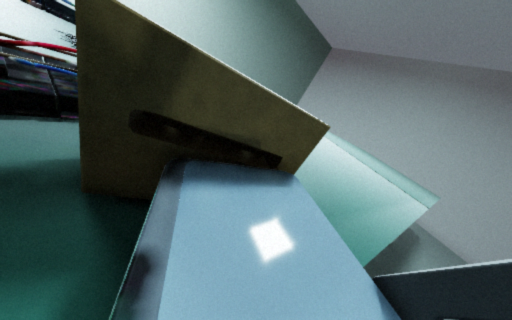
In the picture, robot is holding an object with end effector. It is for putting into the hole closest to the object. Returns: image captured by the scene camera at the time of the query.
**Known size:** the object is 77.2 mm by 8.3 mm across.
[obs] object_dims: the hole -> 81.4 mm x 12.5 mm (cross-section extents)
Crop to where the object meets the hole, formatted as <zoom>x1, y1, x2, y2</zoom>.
<zoom>100, 10, 400, 310</zoom>
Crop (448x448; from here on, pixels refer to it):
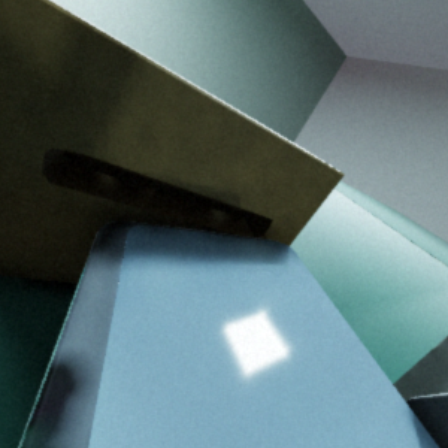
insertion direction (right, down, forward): [-0.26, -0.57, 0.78]
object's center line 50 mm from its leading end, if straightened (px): (241, 362)
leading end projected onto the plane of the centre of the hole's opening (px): (206, 235)
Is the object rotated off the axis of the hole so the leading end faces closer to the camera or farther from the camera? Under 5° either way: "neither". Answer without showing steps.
neither
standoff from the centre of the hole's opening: 0 mm
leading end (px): (206, 236)
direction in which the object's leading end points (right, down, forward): [-0.26, -0.56, 0.79]
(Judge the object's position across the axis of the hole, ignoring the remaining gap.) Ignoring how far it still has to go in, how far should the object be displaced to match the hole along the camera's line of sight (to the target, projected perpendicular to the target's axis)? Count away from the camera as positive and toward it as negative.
-17 mm
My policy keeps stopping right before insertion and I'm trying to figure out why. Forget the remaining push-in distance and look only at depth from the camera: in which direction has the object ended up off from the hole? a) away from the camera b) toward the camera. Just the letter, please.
a
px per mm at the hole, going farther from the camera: 2.4
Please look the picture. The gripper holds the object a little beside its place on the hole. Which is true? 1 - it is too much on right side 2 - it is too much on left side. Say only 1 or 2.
1
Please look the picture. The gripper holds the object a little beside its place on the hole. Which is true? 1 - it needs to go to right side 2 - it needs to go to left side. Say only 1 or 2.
2
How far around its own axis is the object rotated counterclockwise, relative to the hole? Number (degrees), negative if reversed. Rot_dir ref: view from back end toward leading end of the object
8.3
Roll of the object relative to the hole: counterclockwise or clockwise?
counterclockwise
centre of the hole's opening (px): (181, 204)
